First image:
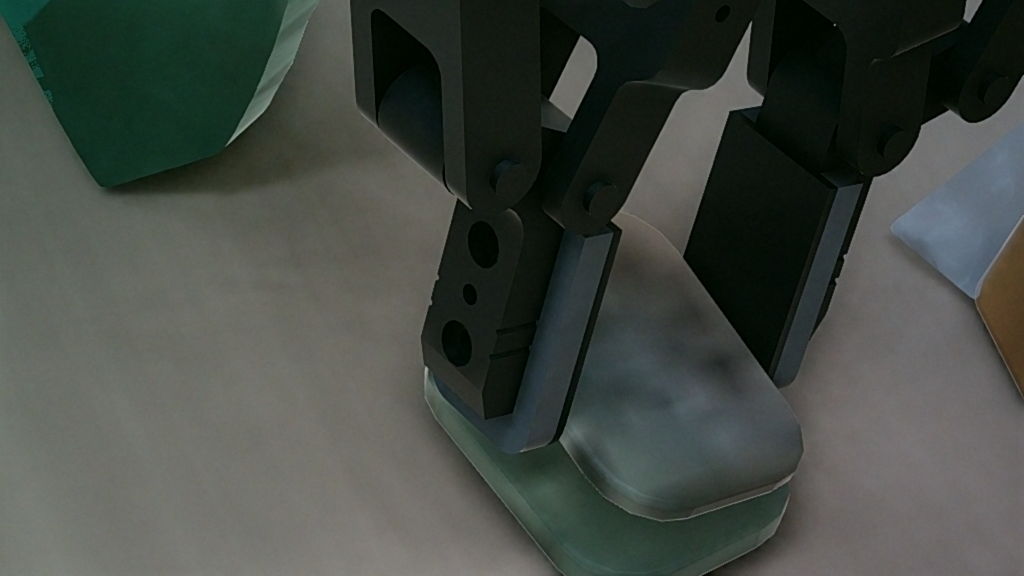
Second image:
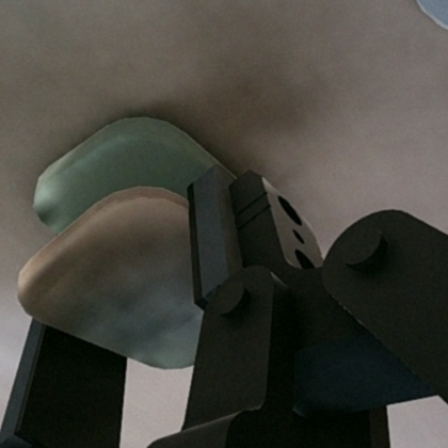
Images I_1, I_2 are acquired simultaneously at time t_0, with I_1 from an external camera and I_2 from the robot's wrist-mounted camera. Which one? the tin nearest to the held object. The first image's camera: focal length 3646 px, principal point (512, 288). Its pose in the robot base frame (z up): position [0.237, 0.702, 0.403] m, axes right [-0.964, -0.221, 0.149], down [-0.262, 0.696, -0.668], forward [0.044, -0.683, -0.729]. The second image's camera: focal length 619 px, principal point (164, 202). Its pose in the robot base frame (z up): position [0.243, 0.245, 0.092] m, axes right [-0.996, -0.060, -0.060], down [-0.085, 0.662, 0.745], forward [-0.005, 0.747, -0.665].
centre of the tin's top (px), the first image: (610, 421)
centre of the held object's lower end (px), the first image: (625, 366)
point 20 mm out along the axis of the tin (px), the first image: (634, 330)
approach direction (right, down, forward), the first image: [-0.15, 0.67, 0.73]
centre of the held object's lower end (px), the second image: (159, 283)
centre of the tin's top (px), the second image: (163, 232)
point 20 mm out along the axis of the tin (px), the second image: (157, 310)
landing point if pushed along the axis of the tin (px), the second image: (163, 234)
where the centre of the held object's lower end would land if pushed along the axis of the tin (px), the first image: (610, 424)
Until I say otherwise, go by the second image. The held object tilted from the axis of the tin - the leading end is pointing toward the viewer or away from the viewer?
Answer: away
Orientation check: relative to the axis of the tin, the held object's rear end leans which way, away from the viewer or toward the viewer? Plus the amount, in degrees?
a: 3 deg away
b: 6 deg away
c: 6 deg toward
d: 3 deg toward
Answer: c
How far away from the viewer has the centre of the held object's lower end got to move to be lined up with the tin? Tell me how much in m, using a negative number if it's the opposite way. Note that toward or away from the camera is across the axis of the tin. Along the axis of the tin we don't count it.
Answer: -0.0007
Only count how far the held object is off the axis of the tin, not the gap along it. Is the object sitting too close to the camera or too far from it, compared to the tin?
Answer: Too far
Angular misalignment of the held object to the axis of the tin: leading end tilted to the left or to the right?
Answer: left
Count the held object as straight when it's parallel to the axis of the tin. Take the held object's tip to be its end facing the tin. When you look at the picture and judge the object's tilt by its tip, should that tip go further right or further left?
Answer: The tip should go further right.
